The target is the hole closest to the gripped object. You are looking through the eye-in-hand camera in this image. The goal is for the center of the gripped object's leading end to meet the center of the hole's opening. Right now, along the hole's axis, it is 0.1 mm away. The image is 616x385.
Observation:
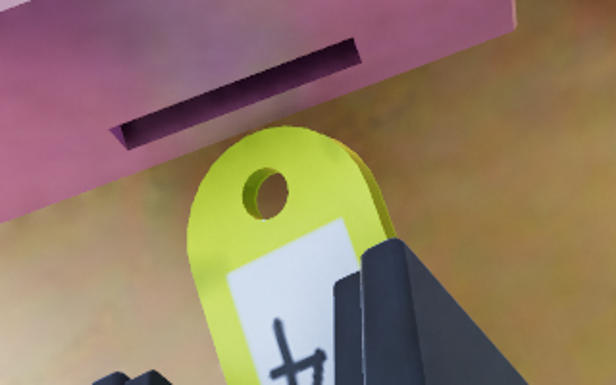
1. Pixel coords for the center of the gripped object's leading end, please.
(253, 139)
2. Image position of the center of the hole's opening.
(237, 95)
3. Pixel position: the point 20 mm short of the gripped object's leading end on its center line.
(314, 319)
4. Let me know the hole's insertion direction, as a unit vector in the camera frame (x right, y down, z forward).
[-0.33, -0.89, 0.32]
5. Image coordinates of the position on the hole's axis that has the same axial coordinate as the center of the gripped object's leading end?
(238, 95)
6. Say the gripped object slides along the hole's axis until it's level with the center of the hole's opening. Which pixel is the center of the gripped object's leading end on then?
(252, 138)
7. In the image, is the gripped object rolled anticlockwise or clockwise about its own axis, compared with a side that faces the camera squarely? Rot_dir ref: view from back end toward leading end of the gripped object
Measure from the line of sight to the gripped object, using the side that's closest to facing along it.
anticlockwise
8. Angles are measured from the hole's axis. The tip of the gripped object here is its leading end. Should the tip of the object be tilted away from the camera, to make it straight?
Yes
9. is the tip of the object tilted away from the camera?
no
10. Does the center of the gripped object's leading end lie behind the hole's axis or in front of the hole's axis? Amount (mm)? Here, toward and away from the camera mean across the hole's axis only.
behind, 11.0 mm
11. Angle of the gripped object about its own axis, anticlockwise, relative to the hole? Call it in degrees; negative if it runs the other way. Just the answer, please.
+19
